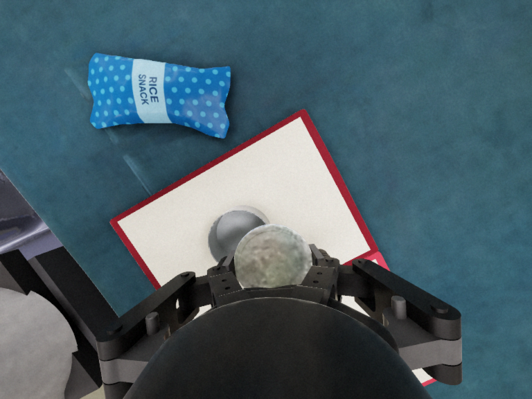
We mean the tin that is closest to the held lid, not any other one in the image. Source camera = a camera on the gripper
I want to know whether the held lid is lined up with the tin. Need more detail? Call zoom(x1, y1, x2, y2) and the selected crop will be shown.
zoom(200, 150, 390, 340)
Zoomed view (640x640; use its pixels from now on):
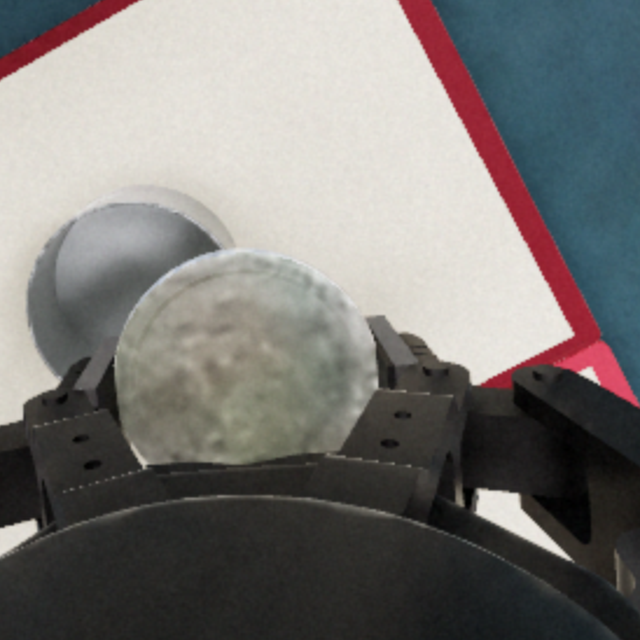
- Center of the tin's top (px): [134, 308]
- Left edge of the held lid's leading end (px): [116, 354]
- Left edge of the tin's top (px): [25, 290]
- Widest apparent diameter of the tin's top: 220 px
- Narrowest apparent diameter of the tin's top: 207 px
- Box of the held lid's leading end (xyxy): [115, 248, 377, 500]
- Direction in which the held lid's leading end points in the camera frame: [0.02, -0.11, 0.99]
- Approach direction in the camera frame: [0.01, -0.14, 0.99]
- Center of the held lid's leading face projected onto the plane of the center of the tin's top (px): [244, 330]

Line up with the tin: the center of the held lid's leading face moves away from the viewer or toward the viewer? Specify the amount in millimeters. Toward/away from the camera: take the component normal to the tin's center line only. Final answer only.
0.9 mm toward

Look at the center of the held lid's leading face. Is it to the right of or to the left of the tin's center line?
Right

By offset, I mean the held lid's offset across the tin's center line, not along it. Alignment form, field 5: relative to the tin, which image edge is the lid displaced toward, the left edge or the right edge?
Right edge

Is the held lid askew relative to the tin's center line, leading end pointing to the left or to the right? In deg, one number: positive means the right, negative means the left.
1

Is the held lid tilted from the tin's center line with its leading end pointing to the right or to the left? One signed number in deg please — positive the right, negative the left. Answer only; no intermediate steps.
1
